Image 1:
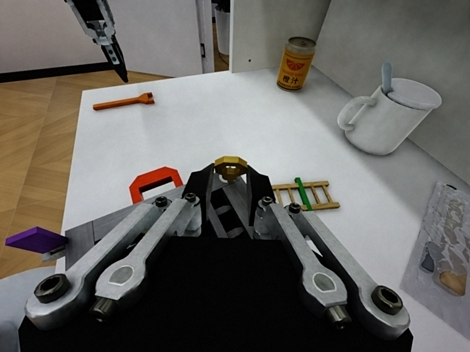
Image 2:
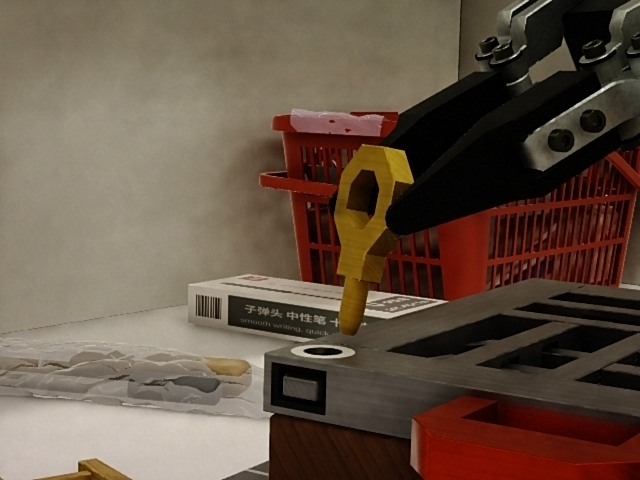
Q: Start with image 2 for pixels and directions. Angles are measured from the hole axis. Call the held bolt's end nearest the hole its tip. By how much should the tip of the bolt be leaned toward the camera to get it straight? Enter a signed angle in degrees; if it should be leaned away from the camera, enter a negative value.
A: -5°
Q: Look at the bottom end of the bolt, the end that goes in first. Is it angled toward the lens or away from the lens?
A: toward
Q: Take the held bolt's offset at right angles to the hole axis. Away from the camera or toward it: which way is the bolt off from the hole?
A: away
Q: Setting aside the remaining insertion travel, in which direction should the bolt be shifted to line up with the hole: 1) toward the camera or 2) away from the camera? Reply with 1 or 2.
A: 1
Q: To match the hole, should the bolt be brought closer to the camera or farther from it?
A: Closer
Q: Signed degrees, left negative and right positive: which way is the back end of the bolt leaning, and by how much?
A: +9°
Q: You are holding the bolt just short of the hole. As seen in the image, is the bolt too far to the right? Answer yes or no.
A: Yes
